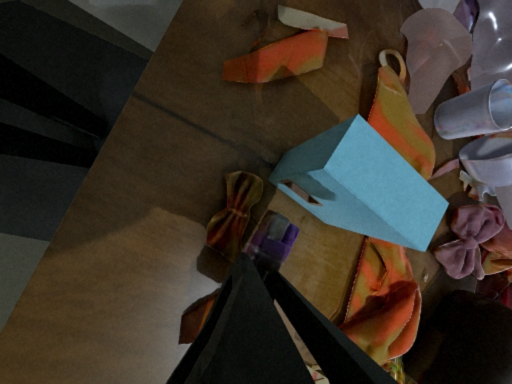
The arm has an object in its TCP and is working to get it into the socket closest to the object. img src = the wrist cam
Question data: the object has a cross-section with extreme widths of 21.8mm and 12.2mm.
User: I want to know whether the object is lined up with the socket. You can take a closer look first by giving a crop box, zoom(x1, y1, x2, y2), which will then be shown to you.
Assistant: zoom(220, 140, 370, 290)
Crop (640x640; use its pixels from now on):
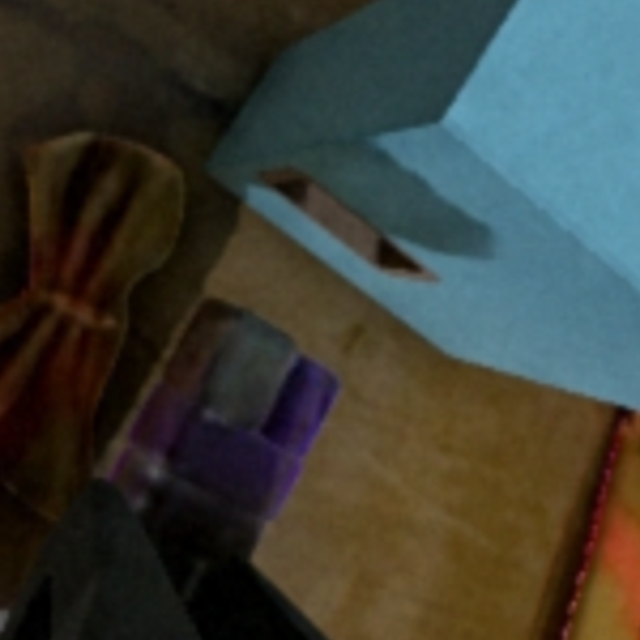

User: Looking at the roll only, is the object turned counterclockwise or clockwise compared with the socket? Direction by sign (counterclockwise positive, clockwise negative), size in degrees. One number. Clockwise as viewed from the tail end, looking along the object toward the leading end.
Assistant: -12

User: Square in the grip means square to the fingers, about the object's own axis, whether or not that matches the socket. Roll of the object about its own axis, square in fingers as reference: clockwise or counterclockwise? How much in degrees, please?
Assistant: 11 deg clockwise

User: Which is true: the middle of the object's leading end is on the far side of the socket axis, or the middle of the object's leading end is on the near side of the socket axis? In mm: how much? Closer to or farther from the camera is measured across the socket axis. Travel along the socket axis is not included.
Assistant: Unclear from this view: somewhere between 10.0 mm to the near side and 1.0 mm to the far side. A closer look or another angle would help.

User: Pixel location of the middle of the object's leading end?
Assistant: (277, 331)

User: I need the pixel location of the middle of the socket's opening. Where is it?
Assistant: (344, 226)

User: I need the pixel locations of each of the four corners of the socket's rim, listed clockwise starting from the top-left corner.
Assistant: (267, 182), (306, 178), (428, 273), (377, 267)

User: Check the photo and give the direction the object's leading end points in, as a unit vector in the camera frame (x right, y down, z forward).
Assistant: [0.49, -0.86, 0.14]

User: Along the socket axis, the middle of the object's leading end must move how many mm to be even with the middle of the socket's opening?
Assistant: 19.5 mm

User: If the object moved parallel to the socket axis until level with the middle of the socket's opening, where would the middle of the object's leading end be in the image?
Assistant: (348, 219)
